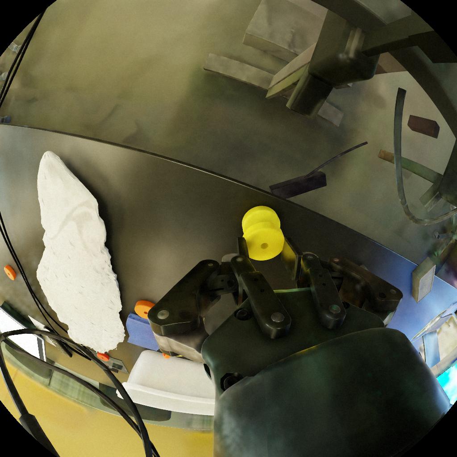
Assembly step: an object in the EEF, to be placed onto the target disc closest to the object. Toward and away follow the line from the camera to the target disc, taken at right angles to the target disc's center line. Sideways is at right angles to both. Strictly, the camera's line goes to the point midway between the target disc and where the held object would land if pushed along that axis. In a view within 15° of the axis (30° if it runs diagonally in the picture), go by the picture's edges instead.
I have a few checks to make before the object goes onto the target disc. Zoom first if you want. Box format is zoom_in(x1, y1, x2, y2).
zoom_in(210, 180, 310, 280)
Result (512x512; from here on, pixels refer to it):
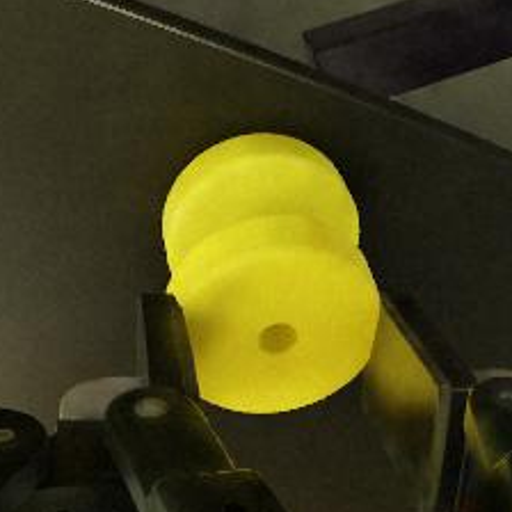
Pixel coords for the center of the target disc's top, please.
(265, 245)
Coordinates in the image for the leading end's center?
(267, 297)
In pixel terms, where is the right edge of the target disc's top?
(358, 214)
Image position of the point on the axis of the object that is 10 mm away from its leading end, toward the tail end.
(277, 335)
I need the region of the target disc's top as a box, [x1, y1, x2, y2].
[168, 156, 360, 326]
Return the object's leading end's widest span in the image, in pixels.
209 px
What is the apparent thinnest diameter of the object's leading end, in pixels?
159 px
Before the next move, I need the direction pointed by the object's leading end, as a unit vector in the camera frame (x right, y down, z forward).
[-0.03, -0.59, 0.80]
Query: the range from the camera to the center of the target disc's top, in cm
18.5 cm
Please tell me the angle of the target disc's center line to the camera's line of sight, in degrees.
33°
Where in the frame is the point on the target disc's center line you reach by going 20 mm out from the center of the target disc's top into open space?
(286, 306)
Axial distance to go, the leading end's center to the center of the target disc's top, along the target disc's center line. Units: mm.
14 mm
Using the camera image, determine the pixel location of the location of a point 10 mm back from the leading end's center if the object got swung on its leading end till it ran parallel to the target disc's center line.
(278, 331)
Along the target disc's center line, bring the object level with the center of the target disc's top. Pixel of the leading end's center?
(254, 256)
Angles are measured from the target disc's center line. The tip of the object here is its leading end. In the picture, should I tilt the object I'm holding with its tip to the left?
Yes
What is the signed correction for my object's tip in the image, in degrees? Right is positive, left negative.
-2°
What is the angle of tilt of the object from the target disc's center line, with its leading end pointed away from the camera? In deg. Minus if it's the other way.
-5
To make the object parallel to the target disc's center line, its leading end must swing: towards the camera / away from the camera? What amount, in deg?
away, 5°
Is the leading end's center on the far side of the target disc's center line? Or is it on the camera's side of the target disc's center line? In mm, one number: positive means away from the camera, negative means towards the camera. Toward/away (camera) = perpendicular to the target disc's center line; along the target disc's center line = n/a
1
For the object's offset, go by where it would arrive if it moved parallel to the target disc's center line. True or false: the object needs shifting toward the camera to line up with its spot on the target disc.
True
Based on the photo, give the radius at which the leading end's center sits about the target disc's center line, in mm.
3 mm
